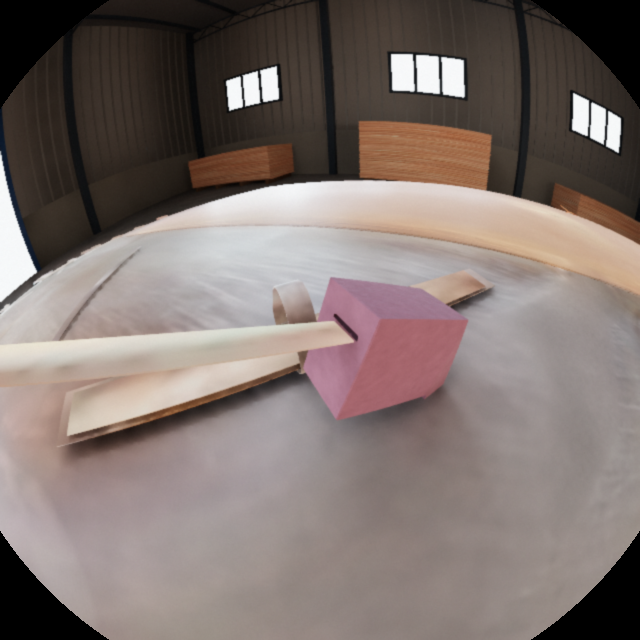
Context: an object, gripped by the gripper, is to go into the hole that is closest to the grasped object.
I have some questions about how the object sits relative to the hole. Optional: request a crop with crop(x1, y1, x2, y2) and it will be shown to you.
crop(200, 220, 410, 430)
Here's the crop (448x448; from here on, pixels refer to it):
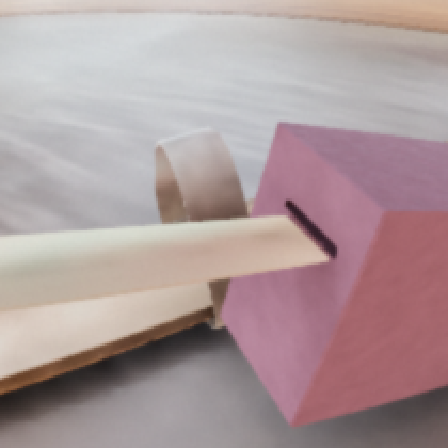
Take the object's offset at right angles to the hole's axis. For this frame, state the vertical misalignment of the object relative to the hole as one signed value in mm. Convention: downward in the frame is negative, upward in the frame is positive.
-2 mm
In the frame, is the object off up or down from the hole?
down
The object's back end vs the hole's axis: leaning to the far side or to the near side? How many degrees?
3° to the far side
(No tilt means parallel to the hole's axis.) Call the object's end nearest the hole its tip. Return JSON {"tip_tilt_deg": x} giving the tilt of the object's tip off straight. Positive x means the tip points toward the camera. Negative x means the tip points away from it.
{"tip_tilt_deg": 3}
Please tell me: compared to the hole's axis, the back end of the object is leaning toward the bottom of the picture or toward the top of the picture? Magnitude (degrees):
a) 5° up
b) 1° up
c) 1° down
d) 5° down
d
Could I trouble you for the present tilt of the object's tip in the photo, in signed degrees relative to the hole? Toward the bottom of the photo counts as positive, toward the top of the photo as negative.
-5°
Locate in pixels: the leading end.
(306, 237)
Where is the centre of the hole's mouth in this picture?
(310, 225)
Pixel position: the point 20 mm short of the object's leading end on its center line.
(178, 251)
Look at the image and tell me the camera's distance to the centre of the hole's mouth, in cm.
8.3 cm
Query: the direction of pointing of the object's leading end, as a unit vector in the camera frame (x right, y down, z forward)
[0.88, -0.08, 0.47]
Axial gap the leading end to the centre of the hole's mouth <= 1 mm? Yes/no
Yes
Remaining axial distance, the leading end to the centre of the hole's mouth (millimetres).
1 mm
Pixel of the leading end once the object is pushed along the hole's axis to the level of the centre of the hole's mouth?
(309, 236)
